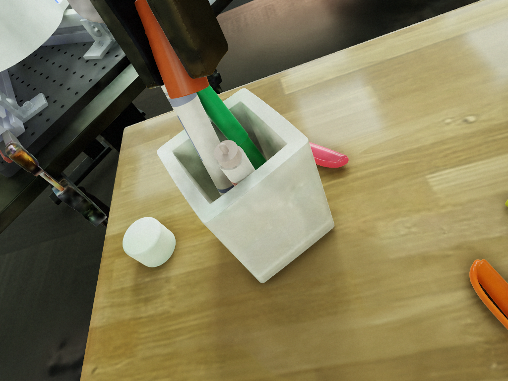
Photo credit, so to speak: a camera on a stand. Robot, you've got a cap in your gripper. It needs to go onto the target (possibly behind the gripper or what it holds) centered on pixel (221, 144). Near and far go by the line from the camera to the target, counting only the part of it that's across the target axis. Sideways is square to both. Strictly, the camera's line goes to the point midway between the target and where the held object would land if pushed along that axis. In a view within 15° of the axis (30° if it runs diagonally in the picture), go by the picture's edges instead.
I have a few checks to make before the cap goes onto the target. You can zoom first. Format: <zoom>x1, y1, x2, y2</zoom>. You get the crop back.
<zoom>120, 20, 270, 170</zoom>
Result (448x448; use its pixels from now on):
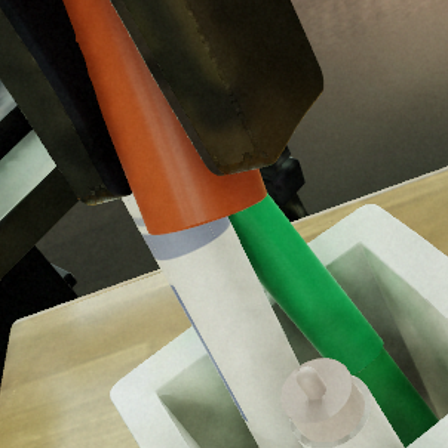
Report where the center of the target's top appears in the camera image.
(303, 371)
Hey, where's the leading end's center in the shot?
(208, 214)
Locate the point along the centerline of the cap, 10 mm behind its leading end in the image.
(179, 134)
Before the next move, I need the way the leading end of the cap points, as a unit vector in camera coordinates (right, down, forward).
[0.27, 0.86, 0.44]
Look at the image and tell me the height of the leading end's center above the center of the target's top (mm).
31.6
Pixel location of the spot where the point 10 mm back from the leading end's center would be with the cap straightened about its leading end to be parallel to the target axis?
(169, 151)
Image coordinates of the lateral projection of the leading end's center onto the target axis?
(205, 214)
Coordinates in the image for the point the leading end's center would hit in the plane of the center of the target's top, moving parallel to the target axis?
(305, 371)
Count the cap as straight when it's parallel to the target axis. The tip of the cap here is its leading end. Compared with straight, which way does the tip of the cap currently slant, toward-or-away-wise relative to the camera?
Toward the camera
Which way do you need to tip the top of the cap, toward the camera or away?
toward
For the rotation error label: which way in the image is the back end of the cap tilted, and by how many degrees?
Right, 12°
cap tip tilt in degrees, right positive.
-12
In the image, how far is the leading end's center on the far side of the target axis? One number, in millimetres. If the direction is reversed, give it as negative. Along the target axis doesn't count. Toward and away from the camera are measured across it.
-0.4
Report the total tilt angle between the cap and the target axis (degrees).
28
